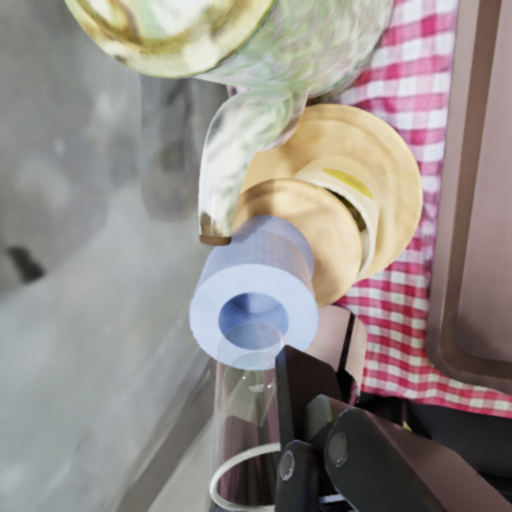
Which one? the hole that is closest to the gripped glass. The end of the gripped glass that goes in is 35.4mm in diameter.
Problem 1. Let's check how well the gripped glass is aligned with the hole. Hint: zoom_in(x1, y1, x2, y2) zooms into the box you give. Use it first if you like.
zoom_in(130, 220, 420, 510)
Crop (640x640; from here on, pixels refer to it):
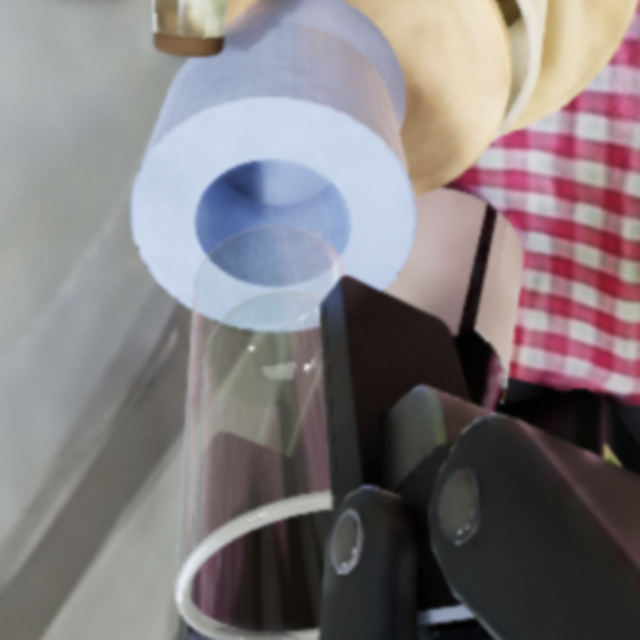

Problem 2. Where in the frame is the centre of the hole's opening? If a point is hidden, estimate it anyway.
x=272, y=226

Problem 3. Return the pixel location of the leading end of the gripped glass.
x=268, y=276

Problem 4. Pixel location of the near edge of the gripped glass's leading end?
x=272, y=220

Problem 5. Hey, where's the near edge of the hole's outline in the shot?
x=276, y=159

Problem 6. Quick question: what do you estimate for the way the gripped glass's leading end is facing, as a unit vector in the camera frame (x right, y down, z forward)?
[-0.14, -0.51, 0.85]

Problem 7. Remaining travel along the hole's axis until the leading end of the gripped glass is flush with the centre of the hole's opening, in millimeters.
20 mm

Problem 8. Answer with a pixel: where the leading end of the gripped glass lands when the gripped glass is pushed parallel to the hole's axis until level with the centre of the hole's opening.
x=271, y=216

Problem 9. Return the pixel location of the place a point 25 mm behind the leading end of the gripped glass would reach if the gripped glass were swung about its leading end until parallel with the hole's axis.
x=262, y=375

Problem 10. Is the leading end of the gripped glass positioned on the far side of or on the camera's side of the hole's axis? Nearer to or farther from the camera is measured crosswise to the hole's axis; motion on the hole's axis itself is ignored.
Camera's side

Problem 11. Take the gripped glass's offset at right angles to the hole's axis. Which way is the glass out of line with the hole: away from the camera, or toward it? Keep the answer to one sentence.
It is out of line toward the camera.

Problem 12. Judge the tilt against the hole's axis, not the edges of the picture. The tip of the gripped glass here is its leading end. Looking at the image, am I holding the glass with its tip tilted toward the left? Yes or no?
Yes

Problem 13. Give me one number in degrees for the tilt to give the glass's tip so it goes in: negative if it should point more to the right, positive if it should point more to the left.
-10°

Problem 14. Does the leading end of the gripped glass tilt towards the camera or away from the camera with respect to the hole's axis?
Towards
